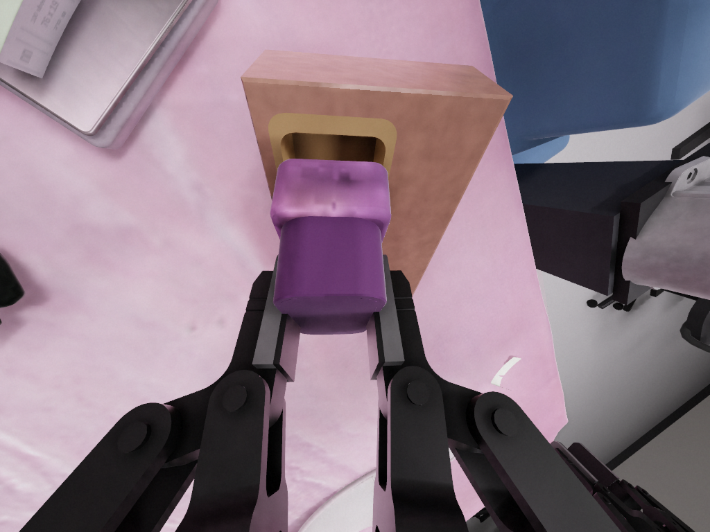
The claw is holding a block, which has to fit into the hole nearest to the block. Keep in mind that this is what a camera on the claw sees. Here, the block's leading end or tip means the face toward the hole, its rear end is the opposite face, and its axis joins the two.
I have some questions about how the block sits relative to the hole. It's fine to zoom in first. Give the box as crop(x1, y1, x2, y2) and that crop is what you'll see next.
crop(150, 0, 510, 360)
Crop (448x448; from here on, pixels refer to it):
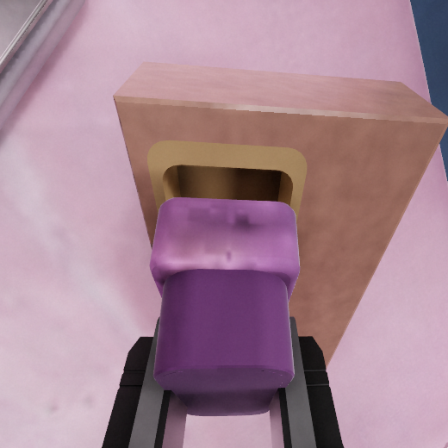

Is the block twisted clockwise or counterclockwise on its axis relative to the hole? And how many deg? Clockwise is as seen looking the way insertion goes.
0°

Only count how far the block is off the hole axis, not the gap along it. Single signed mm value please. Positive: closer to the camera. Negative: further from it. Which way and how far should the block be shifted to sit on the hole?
-3.4

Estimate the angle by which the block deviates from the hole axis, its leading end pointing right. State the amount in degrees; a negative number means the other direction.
-1

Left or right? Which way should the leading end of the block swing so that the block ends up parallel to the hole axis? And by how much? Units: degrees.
right, 1°

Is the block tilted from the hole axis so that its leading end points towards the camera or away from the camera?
towards

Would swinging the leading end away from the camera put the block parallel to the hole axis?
yes
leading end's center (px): (229,276)
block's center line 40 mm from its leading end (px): (228,400)
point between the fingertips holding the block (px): (228,353)
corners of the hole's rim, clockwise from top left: (159,163), (295,170), (269,326), (188,325)
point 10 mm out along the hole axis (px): (228,286)
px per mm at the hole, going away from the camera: 2.2
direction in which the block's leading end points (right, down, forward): [-0.03, -0.91, 0.41]
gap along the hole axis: 8.8 mm
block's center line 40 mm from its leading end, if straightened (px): (226,387)
